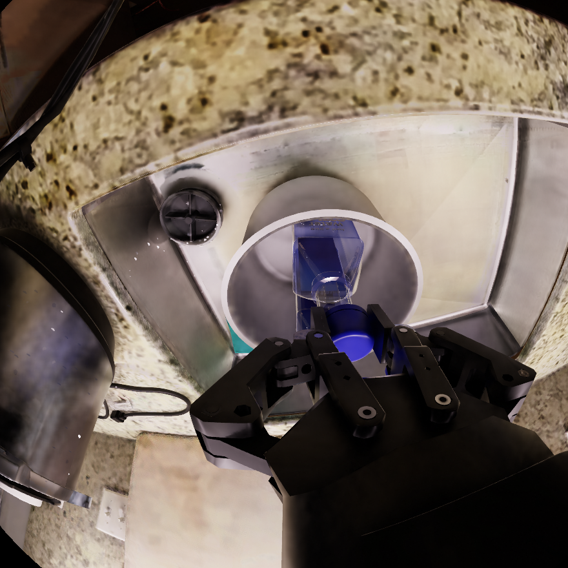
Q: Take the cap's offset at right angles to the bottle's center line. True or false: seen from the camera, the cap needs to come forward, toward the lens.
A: False
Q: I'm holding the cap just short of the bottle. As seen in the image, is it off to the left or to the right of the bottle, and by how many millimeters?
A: To the right, 4.4 mm
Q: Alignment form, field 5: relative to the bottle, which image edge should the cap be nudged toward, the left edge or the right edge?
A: Left edge
